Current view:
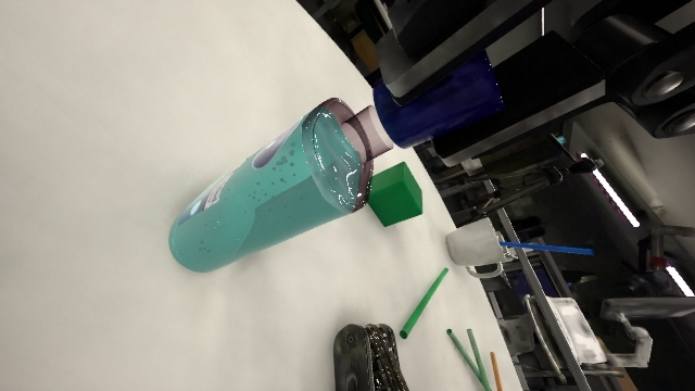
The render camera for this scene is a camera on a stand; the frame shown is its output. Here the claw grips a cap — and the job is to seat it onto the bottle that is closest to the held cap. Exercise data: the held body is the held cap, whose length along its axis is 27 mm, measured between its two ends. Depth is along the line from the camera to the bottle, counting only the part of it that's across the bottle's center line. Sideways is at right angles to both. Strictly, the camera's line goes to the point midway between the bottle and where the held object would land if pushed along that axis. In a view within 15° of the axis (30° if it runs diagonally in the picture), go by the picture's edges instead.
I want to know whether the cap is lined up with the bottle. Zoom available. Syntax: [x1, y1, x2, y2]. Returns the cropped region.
[310, 0, 580, 270]
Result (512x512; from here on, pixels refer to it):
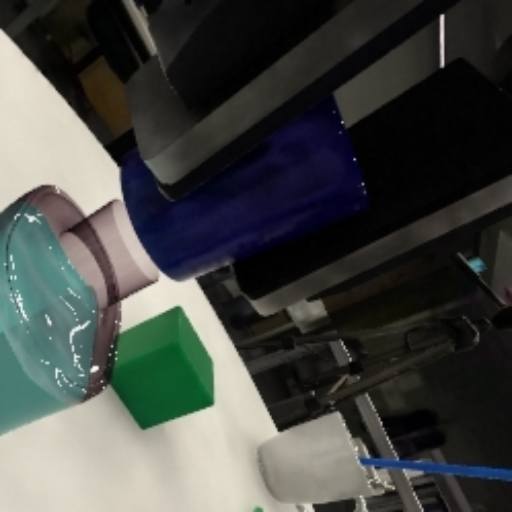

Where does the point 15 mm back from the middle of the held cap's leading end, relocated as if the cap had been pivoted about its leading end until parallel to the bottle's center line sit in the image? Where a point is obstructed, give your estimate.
[249, 164]

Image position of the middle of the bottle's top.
[85, 270]

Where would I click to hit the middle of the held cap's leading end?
[158, 218]

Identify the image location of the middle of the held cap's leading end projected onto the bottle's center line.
[160, 227]

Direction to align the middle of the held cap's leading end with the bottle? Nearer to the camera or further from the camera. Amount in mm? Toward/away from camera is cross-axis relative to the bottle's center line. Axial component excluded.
nearer, 1.4 mm

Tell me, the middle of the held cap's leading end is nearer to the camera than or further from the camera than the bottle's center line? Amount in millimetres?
further, 1.4 mm

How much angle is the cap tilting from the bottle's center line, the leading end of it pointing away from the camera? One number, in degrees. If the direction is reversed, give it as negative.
9

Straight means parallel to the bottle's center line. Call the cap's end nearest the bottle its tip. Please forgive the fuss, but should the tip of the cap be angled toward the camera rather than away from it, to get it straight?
Yes

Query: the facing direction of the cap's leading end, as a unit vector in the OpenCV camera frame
[-0.76, 0.26, 0.60]

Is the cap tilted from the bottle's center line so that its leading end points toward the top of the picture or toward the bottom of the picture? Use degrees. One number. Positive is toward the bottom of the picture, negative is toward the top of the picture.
-3

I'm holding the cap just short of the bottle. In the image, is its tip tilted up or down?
Up

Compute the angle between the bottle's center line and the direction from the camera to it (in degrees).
69°

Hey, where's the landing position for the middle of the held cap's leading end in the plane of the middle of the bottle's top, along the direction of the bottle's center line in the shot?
[83, 262]

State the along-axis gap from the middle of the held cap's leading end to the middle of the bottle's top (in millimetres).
14.8 mm
